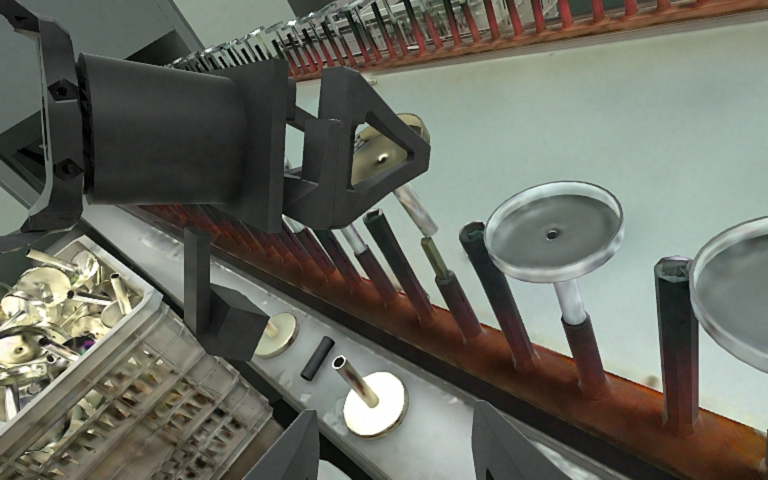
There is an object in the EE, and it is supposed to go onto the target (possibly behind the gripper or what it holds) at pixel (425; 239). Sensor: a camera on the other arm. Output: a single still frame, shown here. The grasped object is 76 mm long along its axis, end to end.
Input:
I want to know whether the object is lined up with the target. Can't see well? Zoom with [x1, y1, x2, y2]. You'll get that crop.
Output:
[390, 160, 490, 260]
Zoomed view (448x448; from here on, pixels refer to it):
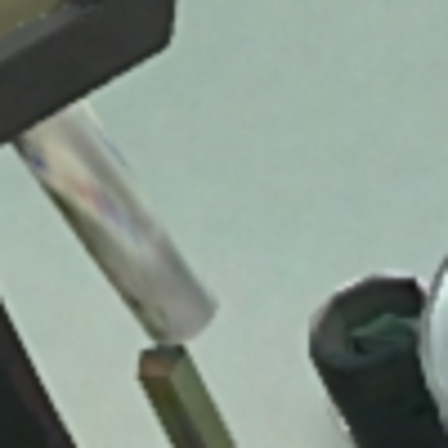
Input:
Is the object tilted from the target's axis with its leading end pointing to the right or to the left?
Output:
right
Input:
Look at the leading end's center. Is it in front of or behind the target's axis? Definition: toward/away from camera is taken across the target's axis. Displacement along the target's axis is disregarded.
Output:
behind
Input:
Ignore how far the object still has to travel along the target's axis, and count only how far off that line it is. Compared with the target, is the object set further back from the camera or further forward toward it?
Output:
Further back
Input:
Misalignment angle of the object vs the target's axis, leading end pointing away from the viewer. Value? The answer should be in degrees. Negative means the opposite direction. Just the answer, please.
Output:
4
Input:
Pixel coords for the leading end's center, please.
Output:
[181, 315]
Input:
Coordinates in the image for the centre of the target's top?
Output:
[158, 357]
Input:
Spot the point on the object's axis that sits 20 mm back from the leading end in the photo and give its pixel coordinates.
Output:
[123, 231]
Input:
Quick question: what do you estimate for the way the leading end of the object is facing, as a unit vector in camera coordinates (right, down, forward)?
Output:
[0.50, 0.62, 0.60]
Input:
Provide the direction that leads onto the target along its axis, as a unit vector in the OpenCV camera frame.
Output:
[0.42, 0.71, 0.57]
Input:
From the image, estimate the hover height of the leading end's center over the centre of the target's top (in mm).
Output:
2
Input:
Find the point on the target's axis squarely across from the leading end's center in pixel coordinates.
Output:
[153, 346]
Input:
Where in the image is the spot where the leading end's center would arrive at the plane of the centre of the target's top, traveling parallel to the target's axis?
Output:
[187, 325]
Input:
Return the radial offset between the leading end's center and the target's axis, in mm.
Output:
7
